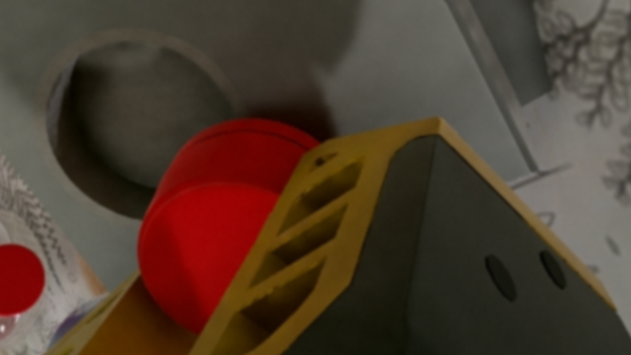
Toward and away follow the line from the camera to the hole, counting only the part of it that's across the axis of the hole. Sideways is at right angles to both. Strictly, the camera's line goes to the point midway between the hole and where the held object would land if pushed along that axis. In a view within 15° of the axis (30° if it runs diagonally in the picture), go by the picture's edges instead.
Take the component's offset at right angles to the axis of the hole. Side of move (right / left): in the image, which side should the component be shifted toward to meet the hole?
Left
